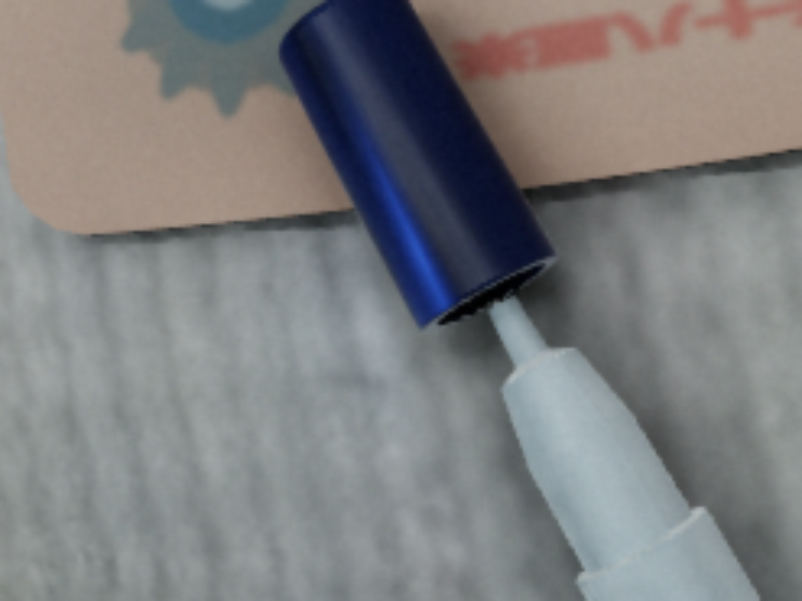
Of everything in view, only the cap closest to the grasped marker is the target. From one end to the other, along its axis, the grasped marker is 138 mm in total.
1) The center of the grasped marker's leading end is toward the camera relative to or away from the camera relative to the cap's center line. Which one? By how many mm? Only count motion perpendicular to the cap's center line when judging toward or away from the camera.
Can't tell exactly from this view: somewhere between 7 mm toward and 4 mm away. A closer look or another angle would help.
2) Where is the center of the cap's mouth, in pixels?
[490, 295]
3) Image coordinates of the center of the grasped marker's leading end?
[501, 303]
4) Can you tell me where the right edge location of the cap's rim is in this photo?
[545, 264]
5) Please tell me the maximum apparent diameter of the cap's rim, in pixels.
125 px
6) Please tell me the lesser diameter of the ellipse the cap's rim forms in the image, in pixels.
14 px
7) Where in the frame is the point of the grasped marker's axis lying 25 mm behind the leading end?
[632, 531]
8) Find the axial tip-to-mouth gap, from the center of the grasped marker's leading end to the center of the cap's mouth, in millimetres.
1 mm
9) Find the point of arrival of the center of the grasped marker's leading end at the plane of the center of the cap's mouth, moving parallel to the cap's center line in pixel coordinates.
[496, 295]
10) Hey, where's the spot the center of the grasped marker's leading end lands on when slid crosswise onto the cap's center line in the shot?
[495, 303]
